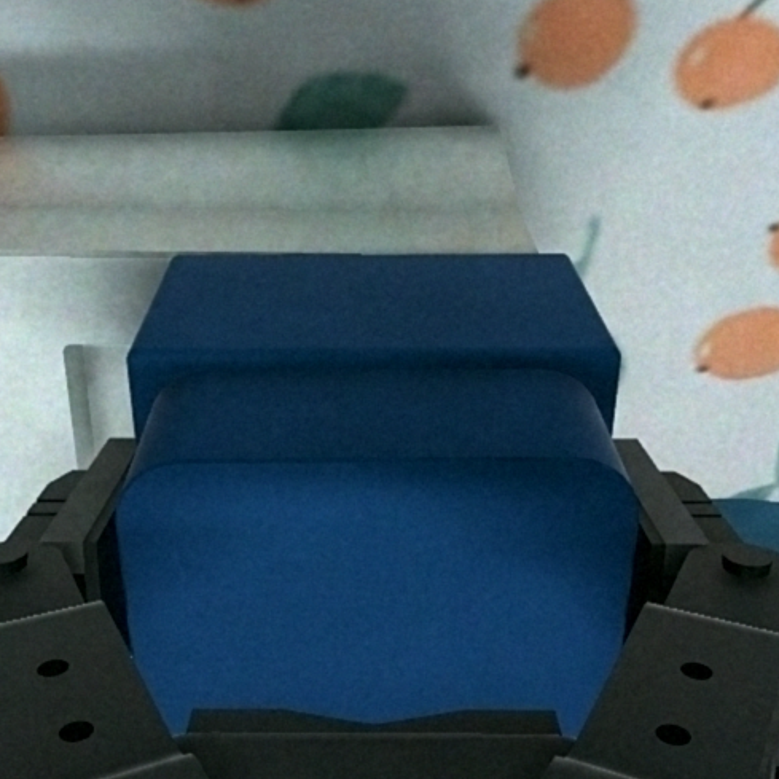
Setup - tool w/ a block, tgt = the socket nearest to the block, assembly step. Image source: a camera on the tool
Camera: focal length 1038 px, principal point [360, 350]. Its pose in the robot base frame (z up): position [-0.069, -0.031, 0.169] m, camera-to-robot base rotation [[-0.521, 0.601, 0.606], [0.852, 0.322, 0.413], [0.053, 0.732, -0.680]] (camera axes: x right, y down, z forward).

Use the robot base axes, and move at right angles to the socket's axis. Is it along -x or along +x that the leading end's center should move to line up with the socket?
+x
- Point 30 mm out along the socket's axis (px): [246, 620]
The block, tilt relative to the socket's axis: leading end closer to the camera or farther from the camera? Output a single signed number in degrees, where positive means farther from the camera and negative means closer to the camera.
1.1
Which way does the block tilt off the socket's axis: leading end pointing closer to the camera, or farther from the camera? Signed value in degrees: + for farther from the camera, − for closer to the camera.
1.1
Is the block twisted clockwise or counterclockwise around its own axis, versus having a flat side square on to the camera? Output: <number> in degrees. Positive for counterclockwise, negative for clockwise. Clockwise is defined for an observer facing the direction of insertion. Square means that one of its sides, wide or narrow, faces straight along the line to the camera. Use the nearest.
-1.5
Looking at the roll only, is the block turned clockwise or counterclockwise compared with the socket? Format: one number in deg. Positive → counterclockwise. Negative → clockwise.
1.0
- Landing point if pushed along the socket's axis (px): [369, 422]
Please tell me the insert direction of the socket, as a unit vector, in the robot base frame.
[0.28, 0.22, -0.93]
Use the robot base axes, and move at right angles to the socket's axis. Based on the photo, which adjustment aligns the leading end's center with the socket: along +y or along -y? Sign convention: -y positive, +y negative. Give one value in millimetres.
8
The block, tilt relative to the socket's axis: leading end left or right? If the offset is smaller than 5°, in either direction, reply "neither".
neither
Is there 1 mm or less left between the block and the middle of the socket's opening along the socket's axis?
Yes
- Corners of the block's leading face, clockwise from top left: [170, 252], [569, 250], [540, 574], [198, 576]
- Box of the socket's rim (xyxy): [61, 344, 450, 645]
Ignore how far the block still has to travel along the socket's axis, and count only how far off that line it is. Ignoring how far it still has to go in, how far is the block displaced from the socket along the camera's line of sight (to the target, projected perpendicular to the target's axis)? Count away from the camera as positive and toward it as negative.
-19 mm
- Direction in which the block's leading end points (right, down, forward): [-0.01, -0.43, 0.90]
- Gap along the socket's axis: 1 mm
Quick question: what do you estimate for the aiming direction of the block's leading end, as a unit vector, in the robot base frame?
[0.29, 0.23, -0.93]
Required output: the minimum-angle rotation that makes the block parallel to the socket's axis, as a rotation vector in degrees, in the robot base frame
[-1, 1, 0]
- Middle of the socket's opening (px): [261, 506]
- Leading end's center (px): [369, 425]
